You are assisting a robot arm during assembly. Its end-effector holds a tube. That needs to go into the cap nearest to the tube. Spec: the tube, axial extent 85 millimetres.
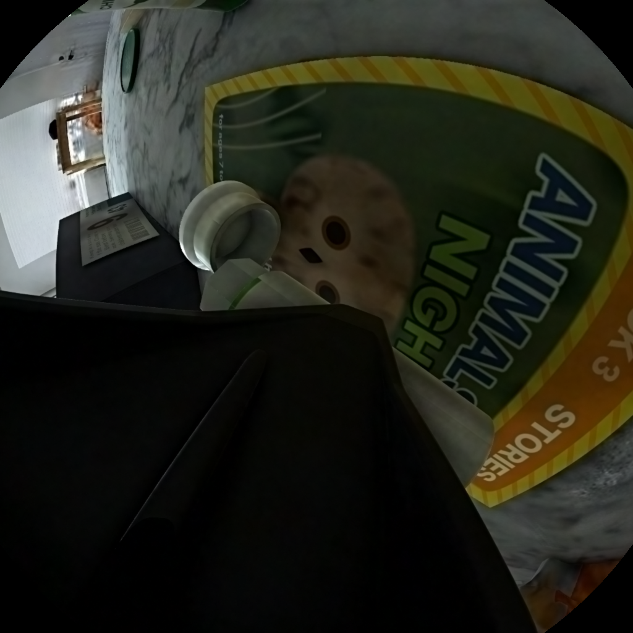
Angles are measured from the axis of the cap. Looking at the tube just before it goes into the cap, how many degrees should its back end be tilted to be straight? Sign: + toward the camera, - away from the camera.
+2°
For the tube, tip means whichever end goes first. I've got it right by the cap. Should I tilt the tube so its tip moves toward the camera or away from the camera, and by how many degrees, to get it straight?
Tip away from the camera, 2°
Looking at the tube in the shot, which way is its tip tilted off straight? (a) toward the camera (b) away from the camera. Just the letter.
a
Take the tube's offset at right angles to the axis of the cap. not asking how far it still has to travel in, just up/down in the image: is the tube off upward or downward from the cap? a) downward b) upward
a
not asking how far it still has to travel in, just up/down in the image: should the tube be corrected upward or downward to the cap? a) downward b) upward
b
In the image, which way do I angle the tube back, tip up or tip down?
Tip up
